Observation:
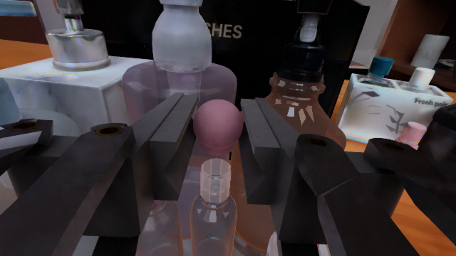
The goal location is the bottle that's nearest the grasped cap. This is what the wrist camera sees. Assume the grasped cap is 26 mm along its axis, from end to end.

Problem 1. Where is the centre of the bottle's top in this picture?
[216, 167]
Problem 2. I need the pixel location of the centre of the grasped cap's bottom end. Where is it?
[217, 144]
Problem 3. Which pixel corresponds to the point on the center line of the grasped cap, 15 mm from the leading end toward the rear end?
[218, 121]
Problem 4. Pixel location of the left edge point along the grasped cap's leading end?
[199, 143]
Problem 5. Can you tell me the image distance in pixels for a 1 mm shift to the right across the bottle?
1.7
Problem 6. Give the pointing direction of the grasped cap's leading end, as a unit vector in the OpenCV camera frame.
[-0.08, 0.82, 0.56]
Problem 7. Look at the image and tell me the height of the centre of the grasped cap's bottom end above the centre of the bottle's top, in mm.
16.5
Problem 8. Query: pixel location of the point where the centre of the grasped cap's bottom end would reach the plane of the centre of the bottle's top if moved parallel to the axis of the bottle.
[215, 167]
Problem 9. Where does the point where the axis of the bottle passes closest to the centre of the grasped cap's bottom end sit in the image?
[217, 144]
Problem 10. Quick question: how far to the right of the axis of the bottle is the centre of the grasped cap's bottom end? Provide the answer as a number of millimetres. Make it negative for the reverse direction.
-0.2
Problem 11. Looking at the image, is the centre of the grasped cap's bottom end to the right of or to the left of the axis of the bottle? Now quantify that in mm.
0.2 mm left
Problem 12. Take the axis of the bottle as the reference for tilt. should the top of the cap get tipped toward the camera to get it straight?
no
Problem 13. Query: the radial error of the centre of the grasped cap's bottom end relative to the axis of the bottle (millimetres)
0.2
